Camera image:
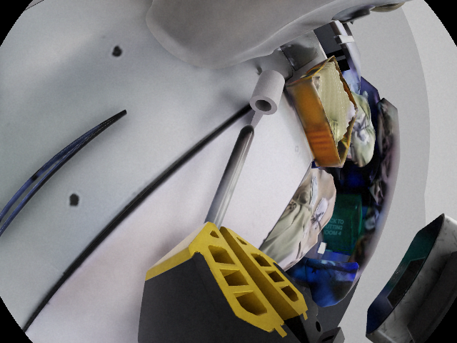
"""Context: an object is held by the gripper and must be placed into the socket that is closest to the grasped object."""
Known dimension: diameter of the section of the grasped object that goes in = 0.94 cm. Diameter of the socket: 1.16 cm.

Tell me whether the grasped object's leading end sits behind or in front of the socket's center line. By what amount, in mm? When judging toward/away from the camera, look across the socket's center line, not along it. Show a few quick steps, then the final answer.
Leading end at (249, 127), socket at (263, 105)
Gap along the axis ≈ 17.8 mm
Pushed straight in, it lands at (257, 107)
Its miss has a component of 3.4 px away from the viewer
Scale that way ≈ 0.9 px/mm
Offset = 3.4 / 0.9 = 3.8 mm
=> 3.8 mm behind
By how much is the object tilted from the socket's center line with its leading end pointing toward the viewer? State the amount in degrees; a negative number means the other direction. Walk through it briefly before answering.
If it were straight, the object would be seen about 58° from end-on
It's seen about 59° from end-on
Its back end leans 59 - 58 = 1° away from the viewer, so its leading end points toward the viewer
=> 1
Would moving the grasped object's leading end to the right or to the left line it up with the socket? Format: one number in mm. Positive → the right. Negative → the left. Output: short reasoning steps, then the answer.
Leading end at (249, 127), socket at (263, 105)
Gap along the axis ≈ 17.8 mm
Pushed straight in, it lands at (257, 107)
Its miss has a component of 5.4 px to the left
Scale that way ≈ 1.46 px/mm
Offset = 5.4 / 1.46 = 3.7 mm
=> 3.7
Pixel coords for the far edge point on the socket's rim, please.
(261, 110)
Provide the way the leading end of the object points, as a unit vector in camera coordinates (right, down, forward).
[0.35, -0.90, 0.26]
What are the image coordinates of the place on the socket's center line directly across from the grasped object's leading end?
(256, 126)
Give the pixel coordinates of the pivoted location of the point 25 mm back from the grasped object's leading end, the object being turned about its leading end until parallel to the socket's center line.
(237, 160)
